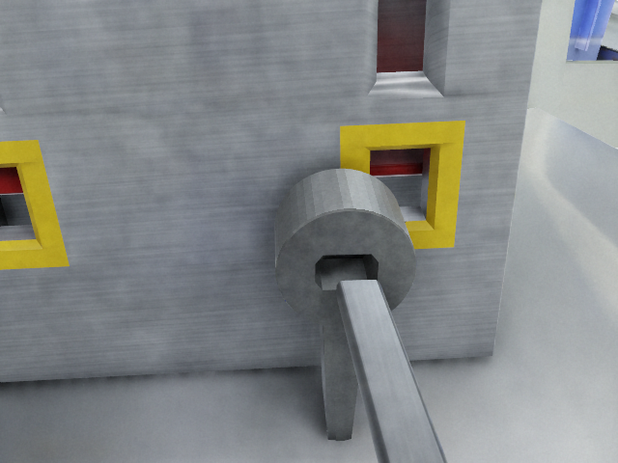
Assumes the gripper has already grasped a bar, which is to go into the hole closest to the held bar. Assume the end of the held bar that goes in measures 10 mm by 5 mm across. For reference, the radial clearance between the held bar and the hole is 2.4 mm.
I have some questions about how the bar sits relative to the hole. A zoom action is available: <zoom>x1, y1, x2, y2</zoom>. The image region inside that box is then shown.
<zoom>250, 210, 440, 400</zoom>
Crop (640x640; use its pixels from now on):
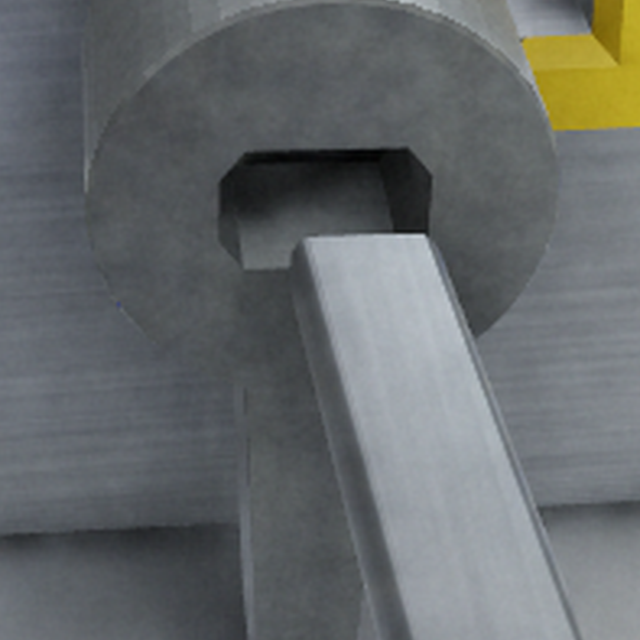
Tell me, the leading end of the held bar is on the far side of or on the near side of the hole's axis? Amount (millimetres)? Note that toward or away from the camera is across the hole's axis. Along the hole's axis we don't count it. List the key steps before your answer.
Leading end at (361, 259), hole at (324, 209)
Gap along the axis ≈ 5.4 mm
Pushed straight in, it lands at (352, 214)
Its miss has a component of 10.2 px to the far side
Scale that way ≈ 11.89 px/mm
Offset = 10.2 / 11.89 = 0.9 mm
=> 0.9 mm to the far side
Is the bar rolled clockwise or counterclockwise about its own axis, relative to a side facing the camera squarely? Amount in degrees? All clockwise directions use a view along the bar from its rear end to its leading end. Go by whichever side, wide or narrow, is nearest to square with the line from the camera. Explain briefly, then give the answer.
Across its leading end, its midline runs from (288, 261) to (434, 256)
Square to the camera, that would run from (290, 280) to (432, 237)
So it's rolled about 18° clockwise
=> 18° clockwise
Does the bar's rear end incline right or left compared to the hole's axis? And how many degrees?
3° right
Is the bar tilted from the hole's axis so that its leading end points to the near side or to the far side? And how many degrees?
5° to the far side
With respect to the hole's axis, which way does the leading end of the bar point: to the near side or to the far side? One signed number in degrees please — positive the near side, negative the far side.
-5
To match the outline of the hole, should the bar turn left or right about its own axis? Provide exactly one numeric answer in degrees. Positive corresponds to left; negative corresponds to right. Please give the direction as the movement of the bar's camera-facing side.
1
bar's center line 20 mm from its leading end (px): (413, 425)
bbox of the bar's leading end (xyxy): [287, 224, 435, 292]
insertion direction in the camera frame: [-0.06, -0.50, 0.86]
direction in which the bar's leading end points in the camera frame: [-0.09, -0.42, 0.90]
